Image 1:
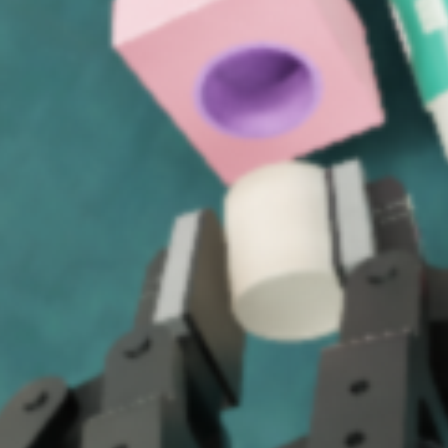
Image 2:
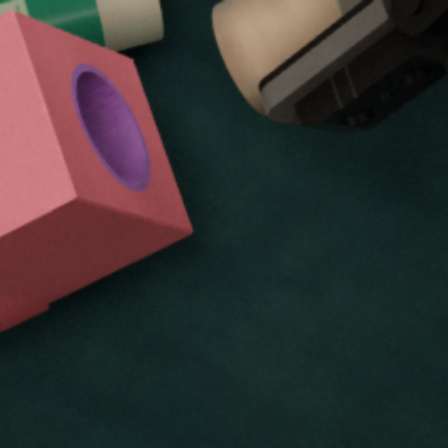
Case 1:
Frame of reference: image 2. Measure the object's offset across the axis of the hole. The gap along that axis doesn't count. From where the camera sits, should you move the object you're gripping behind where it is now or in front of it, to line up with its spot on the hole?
In front

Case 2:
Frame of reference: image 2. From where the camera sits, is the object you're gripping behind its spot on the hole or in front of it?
Behind

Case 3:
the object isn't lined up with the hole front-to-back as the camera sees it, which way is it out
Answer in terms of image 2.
back, away from the camera

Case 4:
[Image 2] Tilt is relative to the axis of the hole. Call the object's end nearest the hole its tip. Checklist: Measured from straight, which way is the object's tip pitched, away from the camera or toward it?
The tip is pitched 2° toward the camera.
